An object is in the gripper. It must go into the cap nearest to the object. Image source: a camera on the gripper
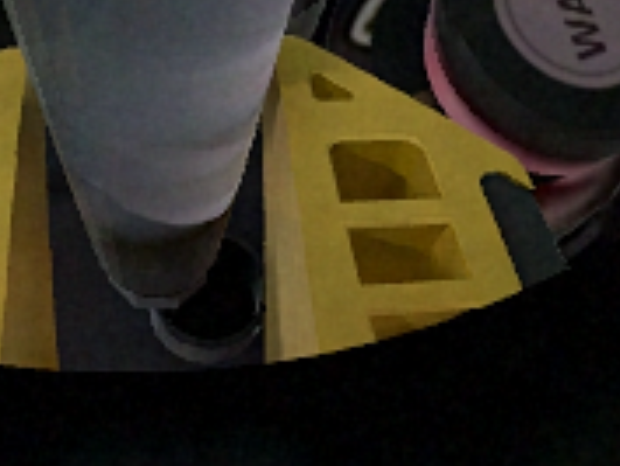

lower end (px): (157,261)
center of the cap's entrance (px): (209,287)
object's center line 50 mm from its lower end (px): (154,171)
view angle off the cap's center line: 15°
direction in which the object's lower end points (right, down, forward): [0.02, 0.42, 0.91]
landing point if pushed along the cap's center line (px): (158,271)

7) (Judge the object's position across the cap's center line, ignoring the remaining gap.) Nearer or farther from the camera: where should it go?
nearer

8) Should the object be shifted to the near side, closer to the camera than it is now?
Yes

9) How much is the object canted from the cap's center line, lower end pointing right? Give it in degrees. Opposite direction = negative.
0

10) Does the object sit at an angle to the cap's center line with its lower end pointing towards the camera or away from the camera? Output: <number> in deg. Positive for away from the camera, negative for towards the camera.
+1

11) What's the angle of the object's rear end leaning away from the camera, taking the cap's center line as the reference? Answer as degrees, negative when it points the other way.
-1
